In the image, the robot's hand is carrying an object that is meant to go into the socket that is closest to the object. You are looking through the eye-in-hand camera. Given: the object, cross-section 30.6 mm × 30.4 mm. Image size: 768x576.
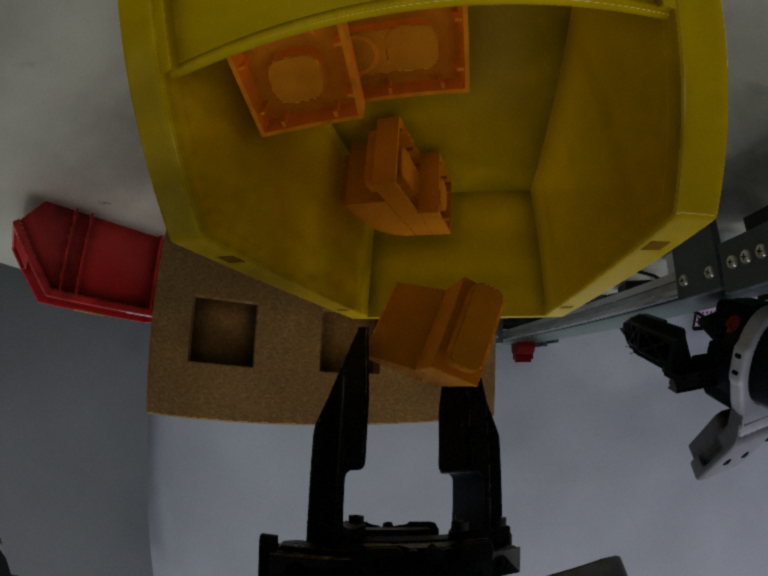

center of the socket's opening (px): [351, 342]
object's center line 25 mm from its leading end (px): [429, 328]
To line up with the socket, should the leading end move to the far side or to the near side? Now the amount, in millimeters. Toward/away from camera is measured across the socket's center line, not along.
near side, 3 mm
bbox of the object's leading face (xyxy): [362, 289, 456, 386]
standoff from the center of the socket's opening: 70 mm
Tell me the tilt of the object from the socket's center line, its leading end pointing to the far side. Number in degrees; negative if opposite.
13
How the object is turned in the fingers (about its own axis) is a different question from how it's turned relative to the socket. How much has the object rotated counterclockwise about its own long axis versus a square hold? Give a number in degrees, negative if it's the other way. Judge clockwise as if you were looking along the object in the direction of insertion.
-18
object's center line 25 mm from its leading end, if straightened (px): [444, 333]
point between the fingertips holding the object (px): [409, 333]
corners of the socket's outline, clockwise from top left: [322, 308], [381, 314], [379, 374], [319, 371]
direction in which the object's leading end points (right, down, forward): [-0.16, 0.25, 0.95]
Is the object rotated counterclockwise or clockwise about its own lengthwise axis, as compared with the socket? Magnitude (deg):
clockwise, 22 degrees
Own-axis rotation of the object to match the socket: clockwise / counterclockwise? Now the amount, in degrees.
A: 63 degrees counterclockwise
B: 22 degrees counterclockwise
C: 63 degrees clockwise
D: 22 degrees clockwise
B
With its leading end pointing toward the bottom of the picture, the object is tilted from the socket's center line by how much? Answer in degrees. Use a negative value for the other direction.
5
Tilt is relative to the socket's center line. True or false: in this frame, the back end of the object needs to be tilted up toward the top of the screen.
False
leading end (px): [411, 337]
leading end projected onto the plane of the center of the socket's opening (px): [356, 343]
